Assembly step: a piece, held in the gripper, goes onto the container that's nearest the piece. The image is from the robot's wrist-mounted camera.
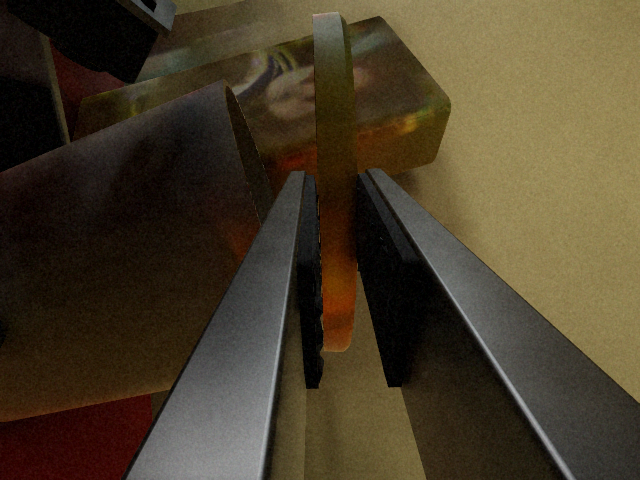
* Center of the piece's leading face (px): (318, 207)
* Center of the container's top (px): (280, 233)
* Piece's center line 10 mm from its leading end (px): (340, 206)
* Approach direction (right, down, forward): [-0.95, 0.29, -0.04]
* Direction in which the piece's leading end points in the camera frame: [-1.00, 0.04, 0.00]
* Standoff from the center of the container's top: 21 mm
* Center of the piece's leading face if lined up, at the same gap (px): (322, 221)
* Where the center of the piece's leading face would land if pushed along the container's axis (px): (274, 220)
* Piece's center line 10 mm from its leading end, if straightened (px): (339, 200)
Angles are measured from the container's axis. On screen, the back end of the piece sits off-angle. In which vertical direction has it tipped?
Down
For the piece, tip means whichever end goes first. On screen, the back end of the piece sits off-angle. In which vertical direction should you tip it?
Up
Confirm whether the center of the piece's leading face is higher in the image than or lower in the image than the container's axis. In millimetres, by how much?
Higher, 7 mm
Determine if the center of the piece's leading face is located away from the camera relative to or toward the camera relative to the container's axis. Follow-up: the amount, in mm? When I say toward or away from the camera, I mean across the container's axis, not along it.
Hard to tell from this view: probably between 23 mm toward and 0 mm. A closer look or another angle would help.
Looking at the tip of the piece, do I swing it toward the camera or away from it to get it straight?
Toward
